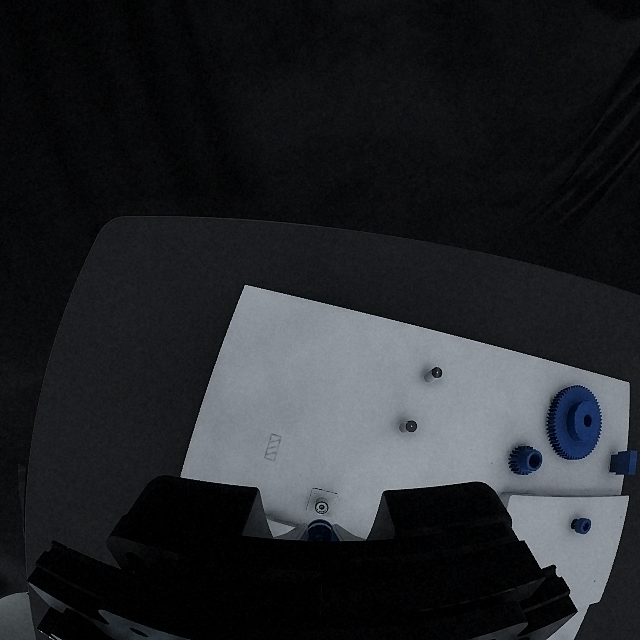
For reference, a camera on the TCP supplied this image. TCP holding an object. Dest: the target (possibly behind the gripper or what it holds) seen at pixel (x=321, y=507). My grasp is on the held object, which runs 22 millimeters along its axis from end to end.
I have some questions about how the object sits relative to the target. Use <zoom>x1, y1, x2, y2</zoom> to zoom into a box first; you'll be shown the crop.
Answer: <zoom>260, 460, 360, 560</zoom>
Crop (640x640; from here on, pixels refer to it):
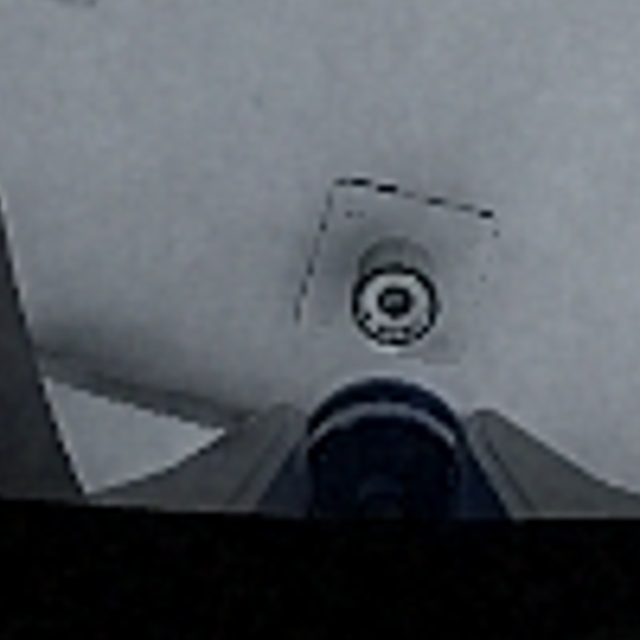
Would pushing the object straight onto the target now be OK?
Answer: No. Tilt the object's tail end 5° toward the bottom of the picture, pivoting on its leading end. Shift the object 0.6 mm right and 6.1 mm toward the top of the picture. Then slide it straight on.
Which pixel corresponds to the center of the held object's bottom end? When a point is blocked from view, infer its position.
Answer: (383, 457)
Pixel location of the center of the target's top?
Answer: (395, 306)
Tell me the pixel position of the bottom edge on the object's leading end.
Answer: (383, 537)
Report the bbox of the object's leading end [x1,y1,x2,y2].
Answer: [295, 377, 471, 536]
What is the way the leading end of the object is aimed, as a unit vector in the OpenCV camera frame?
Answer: [0.00, 0.45, 0.90]
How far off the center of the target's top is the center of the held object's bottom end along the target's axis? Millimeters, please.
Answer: Unclear when looking along the axis: probably 22 to 44 mm. A look from the side would help.
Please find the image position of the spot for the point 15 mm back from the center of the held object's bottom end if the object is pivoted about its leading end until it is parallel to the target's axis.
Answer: (379, 512)
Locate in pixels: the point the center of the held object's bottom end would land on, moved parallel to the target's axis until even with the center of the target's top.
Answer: (388, 363)
